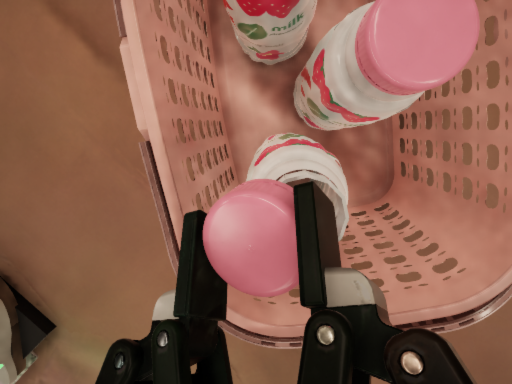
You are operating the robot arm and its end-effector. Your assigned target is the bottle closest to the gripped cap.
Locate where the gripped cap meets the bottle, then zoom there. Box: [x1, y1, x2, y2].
[160, 30, 430, 300]
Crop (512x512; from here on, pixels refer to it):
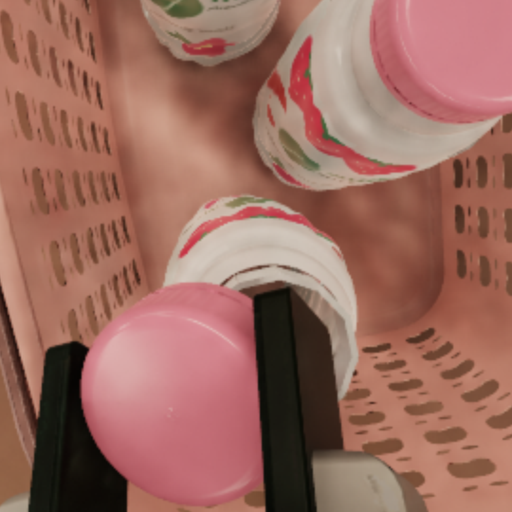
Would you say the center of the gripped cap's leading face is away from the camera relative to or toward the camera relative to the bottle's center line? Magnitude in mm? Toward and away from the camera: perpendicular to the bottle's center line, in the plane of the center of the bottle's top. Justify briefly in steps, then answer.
Leading end at [203, 378], bottle at [276, 354]
Gap along the axis ≈ 8.6 mm
Pushed straight on, it lands at [204, 366]
Its miss has a component of 3.2 px away from the camera
Scale that way ≈ 4.55 px/mm
Offset = 3.2 / 4.55 = 0.7 mm
Answer: Away, 0.7 mm
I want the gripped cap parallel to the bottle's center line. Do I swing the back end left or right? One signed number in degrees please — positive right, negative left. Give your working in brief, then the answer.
Leading end at [203, 378]
10 mm back along its center line: [185, 399]
If it were straight, that would be at [202, 394]
The difference has a component of 17.5 px left
At about 5.37 px/mm, that's 17.5 / 5.37 = 3.3 mm
Its back end leans asin(3.3 / 10) = 19° that way, so its leading end points right
Answer: 19
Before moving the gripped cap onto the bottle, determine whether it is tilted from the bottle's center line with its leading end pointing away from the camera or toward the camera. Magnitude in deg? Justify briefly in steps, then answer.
Leading end at [203, 378]
10 mm back along its center line: [185, 399]
If it were straight, that would be at [202, 394]
The difference has a component of 4.4 px away from the camera
At about 5.18 px/mm, that's 4.4 / 5.18 = 0.8 mm
Its back end leans asin(0.8 / 10) = 5° that way, so its leading end points toward the camera
Answer: Toward, 5°
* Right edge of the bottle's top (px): [358, 343]
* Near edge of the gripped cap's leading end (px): [185, 282]
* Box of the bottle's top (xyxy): [195, 274, 357, 430]
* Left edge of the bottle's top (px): [195, 364]
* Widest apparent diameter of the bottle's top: 163 px
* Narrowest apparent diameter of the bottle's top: 154 px
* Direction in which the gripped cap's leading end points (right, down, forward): [0.36, -0.29, 0.88]
